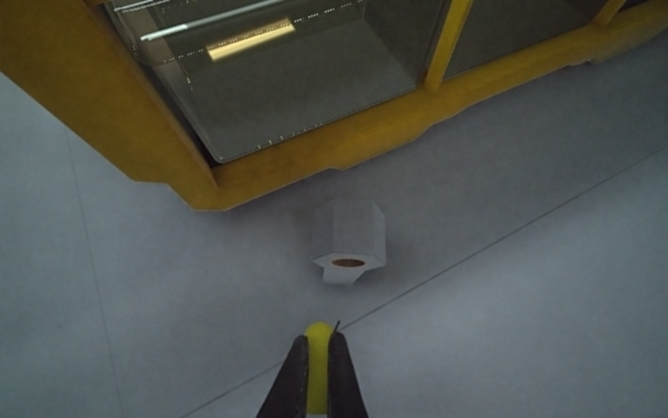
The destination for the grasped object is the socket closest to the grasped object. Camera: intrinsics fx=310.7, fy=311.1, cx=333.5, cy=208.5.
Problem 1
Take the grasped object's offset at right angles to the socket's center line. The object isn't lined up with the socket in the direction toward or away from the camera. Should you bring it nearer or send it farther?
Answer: Farther
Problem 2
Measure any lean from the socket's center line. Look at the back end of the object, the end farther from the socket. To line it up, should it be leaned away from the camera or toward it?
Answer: Toward it
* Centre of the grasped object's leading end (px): [320, 322]
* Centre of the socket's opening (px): [348, 263]
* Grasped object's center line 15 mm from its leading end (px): [318, 373]
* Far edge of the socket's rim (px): [347, 267]
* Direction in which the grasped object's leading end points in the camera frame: [0.04, -0.95, 0.30]
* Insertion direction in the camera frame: [0.04, -0.91, 0.41]
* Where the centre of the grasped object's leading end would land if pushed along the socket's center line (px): [324, 260]
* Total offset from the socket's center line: 9.3 mm
